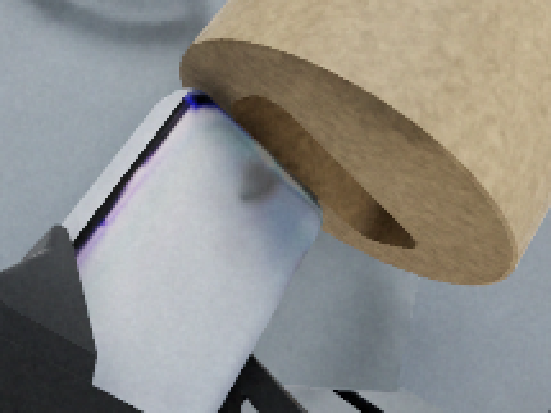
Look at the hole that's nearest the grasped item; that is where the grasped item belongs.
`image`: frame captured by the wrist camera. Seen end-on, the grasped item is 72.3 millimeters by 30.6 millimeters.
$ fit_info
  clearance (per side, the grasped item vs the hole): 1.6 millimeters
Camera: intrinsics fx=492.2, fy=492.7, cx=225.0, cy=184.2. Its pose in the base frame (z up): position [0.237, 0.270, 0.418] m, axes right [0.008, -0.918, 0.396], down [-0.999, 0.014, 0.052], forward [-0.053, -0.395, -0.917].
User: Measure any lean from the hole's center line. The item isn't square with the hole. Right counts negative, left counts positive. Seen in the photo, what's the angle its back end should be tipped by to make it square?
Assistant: 4°
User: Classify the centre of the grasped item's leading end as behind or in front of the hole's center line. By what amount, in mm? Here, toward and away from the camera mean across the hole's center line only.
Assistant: Unclear from this view: somewhere between 13.0 mm behind and 24.0 mm behind. I'd look again from closer, or from another side.
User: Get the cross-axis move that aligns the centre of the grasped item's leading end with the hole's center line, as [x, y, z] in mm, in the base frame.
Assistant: [-10.2, -12.4, 24.7]
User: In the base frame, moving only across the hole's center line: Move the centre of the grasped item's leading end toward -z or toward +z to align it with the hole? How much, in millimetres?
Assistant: +z, 24.7 mm
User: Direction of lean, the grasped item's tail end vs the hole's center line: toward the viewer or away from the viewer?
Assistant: toward
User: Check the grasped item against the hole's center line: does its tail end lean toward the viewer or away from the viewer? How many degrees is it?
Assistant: toward, 8°
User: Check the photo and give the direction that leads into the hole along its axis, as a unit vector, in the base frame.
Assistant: [0.77, -0.63, 0.00]
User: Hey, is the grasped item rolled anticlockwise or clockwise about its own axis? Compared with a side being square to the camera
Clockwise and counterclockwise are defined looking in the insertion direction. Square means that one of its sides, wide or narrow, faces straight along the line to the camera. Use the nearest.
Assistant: clockwise
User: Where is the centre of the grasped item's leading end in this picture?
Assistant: (251, 151)
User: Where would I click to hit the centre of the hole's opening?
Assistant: (323, 177)
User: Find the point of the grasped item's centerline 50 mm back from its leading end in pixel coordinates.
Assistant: (174, 268)
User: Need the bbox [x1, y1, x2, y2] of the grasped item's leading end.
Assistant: [175, 82, 327, 206]
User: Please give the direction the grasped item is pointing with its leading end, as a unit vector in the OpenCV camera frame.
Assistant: [0.52, -0.78, 0.35]
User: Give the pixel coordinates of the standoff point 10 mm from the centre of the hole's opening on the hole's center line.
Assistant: (306, 201)
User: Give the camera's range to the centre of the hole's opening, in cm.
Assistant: 16.3 cm
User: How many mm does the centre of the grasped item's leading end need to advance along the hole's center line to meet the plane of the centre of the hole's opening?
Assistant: 2.1 mm
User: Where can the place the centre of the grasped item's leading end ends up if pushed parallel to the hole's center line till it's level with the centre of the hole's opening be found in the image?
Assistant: (255, 147)
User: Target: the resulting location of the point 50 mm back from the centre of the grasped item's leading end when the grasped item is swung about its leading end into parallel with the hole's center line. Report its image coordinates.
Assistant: (166, 264)
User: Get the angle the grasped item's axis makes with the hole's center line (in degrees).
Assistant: 9°
